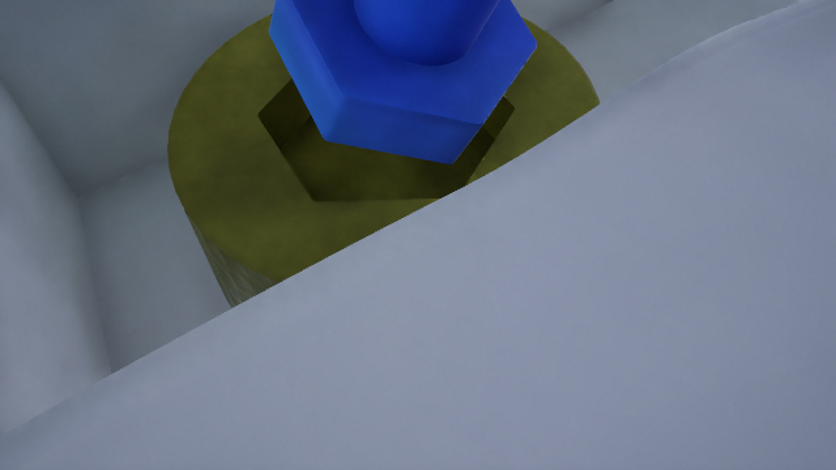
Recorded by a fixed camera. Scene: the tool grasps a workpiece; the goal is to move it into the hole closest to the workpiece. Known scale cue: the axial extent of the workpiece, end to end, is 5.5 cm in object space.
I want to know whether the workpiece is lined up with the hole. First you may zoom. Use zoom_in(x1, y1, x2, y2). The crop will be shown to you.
zoom_in(170, 0, 640, 470)
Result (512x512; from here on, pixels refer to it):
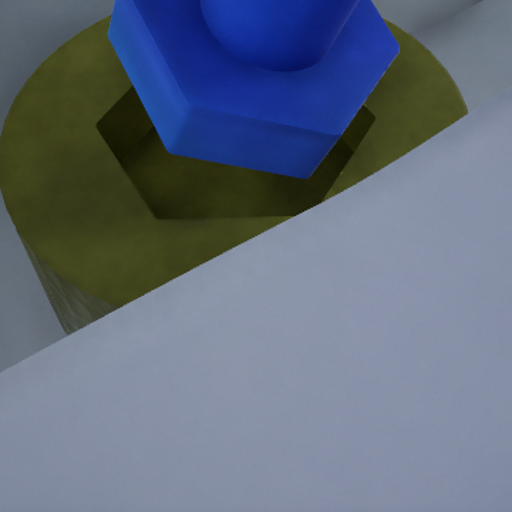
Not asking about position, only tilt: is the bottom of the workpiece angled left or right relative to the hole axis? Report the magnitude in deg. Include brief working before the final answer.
Bottom at (243, 67)
10 mm back along its center line: (260, 31)
If it were straight, that would be at (240, 20)
The difference has a component of 18.9 px right
At about 5.87 px/mm, that's 18.9 / 5.87 = 3.2 mm
Its rear end leans asin(3.2 / 10) = 19° that way, so its bottom points left
So: 19° left
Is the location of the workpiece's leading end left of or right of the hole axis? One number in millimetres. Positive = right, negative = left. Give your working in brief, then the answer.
Bottom at (243, 67), hole at (235, 121)
Gap along the axis ≈ 12.0 mm
Pushed straight in, it lands at (245, 116)
Its miss has a component of 10.7 px right
Scale that way ≈ 5.17 px/mm
Offset = 10.7 / 5.17 = 2.1 mm
So: 2.1
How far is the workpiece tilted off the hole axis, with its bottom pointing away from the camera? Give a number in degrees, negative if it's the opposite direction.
13
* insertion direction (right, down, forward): [0.02, 0.59, 0.81]
